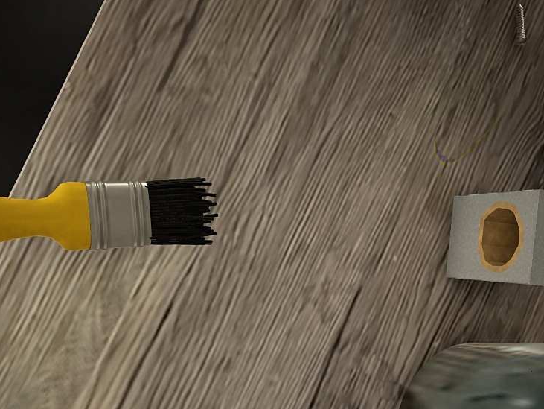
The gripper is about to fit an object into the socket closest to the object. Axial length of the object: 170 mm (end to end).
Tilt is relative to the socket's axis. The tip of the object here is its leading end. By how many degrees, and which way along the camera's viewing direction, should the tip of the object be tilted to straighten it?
13° toward the camera

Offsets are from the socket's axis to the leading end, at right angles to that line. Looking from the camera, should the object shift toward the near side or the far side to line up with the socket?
Far side

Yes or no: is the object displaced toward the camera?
Yes

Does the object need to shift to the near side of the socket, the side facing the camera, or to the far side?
far

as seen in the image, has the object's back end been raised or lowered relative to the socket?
it's been lowered.

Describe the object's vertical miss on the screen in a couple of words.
Too far down

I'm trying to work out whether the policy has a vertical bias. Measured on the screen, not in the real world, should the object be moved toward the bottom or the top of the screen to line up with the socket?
Top

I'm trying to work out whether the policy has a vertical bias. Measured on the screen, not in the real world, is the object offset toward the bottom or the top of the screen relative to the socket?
Bottom
